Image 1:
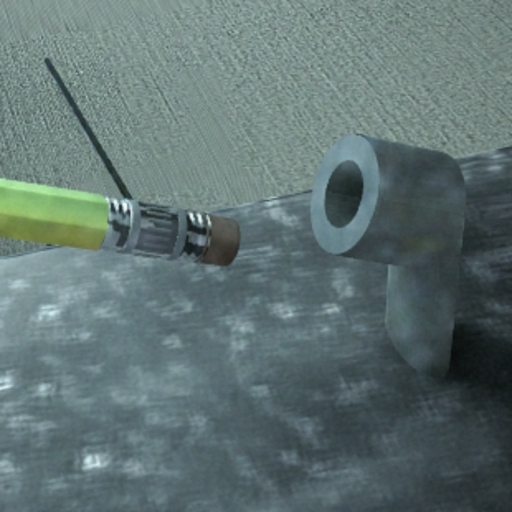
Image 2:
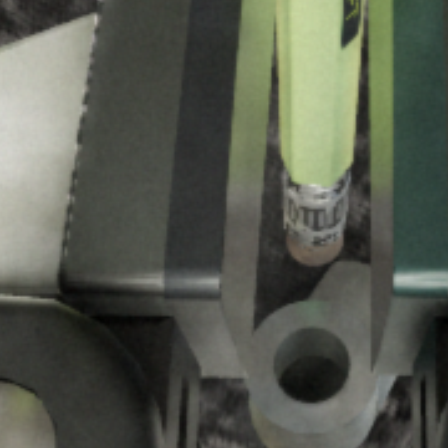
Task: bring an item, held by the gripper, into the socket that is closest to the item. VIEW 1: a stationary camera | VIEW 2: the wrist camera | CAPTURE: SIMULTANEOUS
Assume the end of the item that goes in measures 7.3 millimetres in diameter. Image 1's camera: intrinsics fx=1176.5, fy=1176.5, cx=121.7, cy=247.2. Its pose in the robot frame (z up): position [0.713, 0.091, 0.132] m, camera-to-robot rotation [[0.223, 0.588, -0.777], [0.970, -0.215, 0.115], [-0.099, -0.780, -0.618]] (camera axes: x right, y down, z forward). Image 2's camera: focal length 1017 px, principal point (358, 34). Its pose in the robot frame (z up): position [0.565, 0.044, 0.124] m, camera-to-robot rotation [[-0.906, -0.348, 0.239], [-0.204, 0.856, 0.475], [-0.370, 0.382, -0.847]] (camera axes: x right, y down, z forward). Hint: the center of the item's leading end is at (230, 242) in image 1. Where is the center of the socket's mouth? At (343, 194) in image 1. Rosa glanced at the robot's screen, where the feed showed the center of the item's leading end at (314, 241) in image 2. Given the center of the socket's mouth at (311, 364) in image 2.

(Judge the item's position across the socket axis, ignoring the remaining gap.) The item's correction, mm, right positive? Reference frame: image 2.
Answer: -1 mm
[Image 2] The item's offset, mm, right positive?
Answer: 1 mm
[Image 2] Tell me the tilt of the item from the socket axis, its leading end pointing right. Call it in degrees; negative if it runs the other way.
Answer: -1
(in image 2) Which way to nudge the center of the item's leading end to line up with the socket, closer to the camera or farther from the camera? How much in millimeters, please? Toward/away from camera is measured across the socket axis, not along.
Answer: closer, 9 mm
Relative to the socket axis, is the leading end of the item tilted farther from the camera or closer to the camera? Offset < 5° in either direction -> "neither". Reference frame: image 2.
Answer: neither
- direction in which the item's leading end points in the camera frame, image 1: [0.93, 0.13, 0.35]
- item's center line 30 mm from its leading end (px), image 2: (317, 100)
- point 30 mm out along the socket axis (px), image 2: (307, 263)
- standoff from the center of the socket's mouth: 16 mm
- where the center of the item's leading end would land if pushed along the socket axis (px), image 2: (316, 293)
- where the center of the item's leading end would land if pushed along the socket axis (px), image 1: (326, 258)
